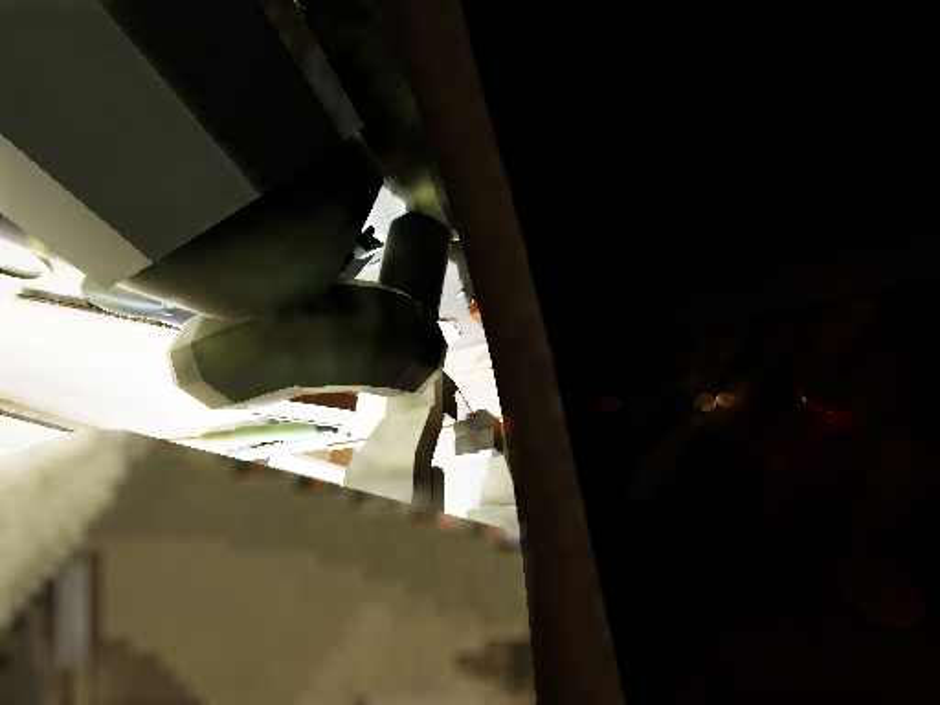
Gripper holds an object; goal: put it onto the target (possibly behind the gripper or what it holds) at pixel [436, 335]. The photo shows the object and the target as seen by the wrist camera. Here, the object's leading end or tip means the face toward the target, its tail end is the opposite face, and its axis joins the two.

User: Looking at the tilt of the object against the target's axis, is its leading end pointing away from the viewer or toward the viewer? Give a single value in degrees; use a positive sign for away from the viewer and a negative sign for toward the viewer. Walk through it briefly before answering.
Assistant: If it were straight, the object would be seen about 64° from end-on
It's seen about 63° from end-on
Its tail end leans 64 - 63 = 1° toward the viewer, so its leading end points away from the viewer
Answer: 1
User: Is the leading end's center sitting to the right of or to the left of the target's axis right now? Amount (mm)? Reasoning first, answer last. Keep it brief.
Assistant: Leading end at (445, 401), target at (436, 335)
Gap along the axis ≈ 32.0 mm
Pushed straight on, it lands at (446, 336)
Its miss has a component of 10.1 px to the right
Scale that way ≈ 2.27 px/mm
Offset = 10.1 / 2.27 = 4.4 mm
Answer: 4.4 mm right
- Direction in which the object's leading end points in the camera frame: [-0.06, -0.82, 0.57]
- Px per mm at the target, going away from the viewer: 1.4
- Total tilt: 2°
